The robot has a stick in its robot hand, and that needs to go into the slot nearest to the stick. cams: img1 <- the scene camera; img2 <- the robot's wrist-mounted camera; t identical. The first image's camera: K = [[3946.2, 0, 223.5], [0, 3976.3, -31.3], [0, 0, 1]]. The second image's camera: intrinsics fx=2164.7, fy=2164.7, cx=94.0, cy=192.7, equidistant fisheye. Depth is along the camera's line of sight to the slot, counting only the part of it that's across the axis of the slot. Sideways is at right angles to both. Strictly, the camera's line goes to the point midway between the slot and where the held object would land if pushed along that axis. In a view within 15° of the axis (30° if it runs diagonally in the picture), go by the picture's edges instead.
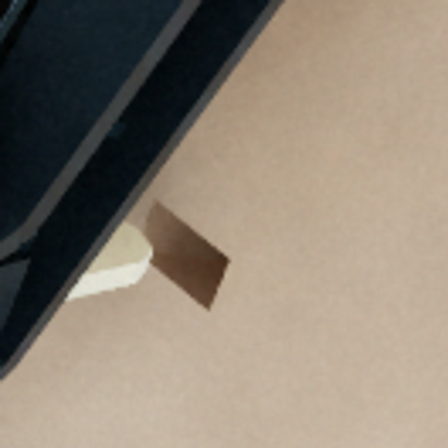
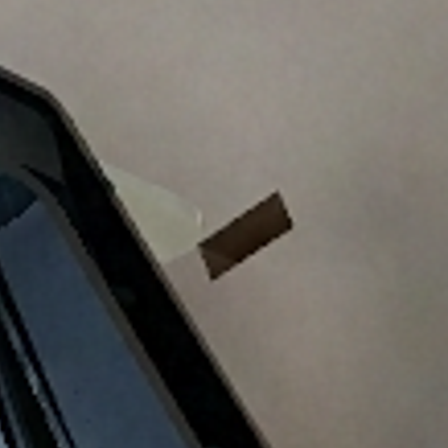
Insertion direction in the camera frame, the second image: [0.59, 0.27, 0.76]
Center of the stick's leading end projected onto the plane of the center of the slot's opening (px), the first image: (205, 248)
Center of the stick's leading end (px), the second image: (191, 242)
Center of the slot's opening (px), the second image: (245, 236)
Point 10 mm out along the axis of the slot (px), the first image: (52, 239)
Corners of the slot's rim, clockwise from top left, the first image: (154, 198), (230, 259), (208, 311), (133, 249)
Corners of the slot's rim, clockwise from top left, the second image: (197, 244), (278, 189), (294, 227), (211, 282)
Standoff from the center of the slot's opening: 6 mm

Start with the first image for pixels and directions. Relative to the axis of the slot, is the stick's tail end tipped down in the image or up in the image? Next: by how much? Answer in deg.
Down, 14°

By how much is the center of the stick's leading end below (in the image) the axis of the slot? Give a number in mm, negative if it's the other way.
-1
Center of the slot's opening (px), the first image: (181, 254)
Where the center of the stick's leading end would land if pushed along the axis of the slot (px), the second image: (233, 261)
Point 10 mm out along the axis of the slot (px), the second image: (168, 198)

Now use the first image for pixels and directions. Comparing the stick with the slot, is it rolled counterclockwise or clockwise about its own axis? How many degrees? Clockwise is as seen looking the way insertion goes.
Clockwise, 4°
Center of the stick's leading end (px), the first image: (134, 239)

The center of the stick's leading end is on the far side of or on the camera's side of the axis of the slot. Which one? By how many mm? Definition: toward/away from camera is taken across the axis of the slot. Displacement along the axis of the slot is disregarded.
Camera's side, 2 mm

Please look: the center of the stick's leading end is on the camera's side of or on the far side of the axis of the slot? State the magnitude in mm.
Camera's side, 2 mm

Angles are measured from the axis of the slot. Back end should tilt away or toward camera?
away

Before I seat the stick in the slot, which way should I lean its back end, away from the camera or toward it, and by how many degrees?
Away from the camera, by 5 degrees.
